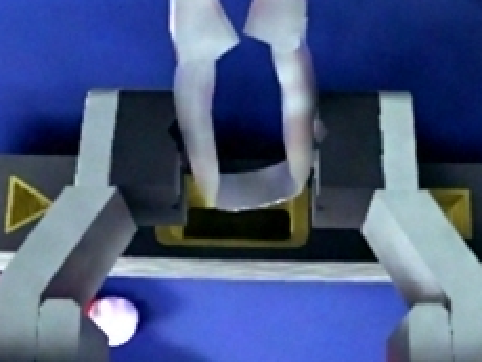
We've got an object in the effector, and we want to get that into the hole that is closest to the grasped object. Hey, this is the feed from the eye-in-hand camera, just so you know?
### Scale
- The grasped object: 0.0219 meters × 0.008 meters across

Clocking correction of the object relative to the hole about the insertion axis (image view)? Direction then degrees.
CW 11 deg
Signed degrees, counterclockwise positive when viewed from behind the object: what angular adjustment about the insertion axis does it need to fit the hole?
-11
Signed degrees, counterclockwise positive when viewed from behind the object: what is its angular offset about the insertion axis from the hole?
+11
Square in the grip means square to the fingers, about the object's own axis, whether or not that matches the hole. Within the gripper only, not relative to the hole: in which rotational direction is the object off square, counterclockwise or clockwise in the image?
Counterclockwise
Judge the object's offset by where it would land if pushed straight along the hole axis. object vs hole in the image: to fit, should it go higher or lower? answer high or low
low
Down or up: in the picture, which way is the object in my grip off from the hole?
up
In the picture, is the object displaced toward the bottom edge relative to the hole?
No
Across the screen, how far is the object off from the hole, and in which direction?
5 mm to the right
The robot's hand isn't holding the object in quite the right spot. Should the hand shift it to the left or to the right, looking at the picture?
It should shift it to the left.
